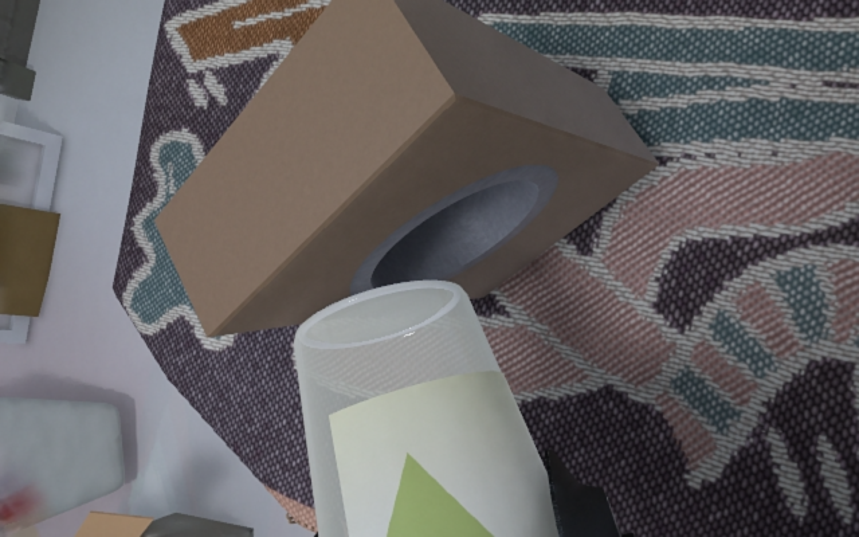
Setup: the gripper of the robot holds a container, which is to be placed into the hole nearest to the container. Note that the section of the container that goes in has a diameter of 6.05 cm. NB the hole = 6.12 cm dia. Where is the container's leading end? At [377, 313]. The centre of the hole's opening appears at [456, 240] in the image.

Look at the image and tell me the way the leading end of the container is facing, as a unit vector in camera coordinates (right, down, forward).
[-0.30, -0.89, 0.34]

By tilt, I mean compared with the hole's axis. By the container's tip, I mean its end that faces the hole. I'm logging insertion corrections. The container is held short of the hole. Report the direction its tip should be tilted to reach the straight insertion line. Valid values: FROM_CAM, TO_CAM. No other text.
TO_CAM

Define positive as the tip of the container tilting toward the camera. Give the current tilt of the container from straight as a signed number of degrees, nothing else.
-3

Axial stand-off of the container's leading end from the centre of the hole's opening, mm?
7.9 mm

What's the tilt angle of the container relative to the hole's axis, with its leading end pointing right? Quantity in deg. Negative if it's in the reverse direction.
11

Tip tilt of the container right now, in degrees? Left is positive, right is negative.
-11°

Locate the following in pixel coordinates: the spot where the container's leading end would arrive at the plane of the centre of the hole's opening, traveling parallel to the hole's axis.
[365, 292]

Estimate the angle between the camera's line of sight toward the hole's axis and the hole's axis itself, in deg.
72°

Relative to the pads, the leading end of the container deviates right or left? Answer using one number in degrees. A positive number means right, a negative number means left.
-1

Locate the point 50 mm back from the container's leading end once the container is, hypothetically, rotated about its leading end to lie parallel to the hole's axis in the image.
[455, 457]

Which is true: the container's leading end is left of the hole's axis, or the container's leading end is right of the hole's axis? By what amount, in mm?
Left, 33.3 mm

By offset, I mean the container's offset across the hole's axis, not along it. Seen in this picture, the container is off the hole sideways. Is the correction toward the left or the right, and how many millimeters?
Toward the right, 33.3 mm
